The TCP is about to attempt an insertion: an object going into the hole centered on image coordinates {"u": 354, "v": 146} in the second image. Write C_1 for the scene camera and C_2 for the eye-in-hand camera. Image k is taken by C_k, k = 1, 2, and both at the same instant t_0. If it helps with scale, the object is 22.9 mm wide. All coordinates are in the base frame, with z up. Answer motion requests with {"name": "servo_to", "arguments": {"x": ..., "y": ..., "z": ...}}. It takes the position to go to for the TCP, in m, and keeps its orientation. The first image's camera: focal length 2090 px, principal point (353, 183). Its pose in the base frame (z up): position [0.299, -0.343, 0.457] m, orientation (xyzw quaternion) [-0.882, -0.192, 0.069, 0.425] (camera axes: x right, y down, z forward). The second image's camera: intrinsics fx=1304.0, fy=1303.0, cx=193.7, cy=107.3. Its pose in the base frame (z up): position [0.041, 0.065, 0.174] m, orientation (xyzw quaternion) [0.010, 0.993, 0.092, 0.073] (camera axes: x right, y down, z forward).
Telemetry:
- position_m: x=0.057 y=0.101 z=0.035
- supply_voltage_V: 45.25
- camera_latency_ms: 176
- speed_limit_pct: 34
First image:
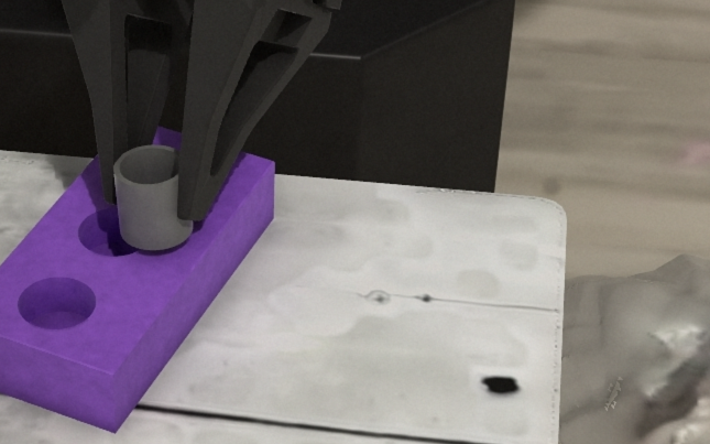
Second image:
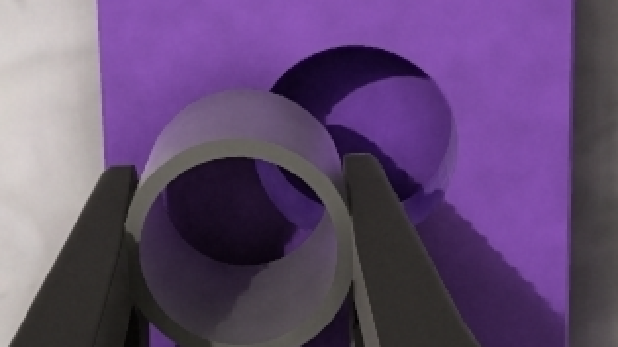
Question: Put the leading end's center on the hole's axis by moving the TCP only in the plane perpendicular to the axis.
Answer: {"name": "servo_to", "arguments": {"x": 0.044, "y": 0.097, "z": 0.035}}
